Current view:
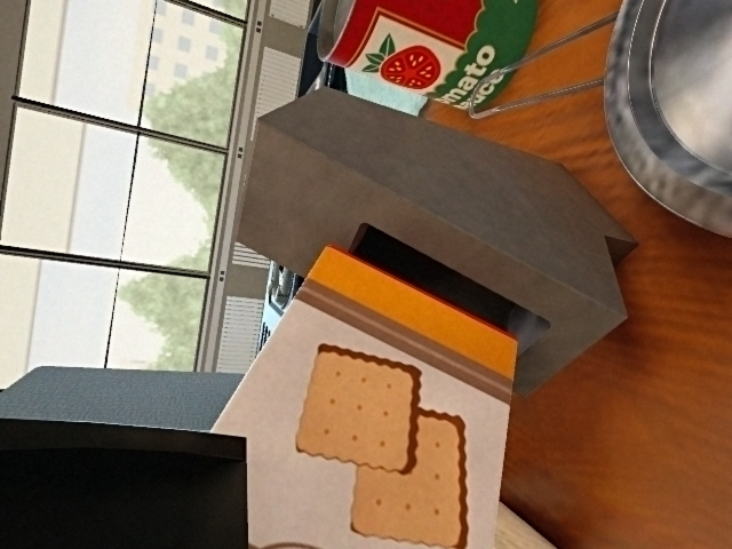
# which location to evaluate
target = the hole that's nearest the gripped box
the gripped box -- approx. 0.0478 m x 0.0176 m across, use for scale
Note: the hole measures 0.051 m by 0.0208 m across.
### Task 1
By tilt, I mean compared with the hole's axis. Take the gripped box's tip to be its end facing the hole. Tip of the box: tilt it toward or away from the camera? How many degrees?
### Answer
Away, 11°
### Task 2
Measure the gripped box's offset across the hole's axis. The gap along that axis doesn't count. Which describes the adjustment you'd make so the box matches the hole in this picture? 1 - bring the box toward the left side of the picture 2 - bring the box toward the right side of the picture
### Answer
2
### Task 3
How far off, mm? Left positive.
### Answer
6 mm
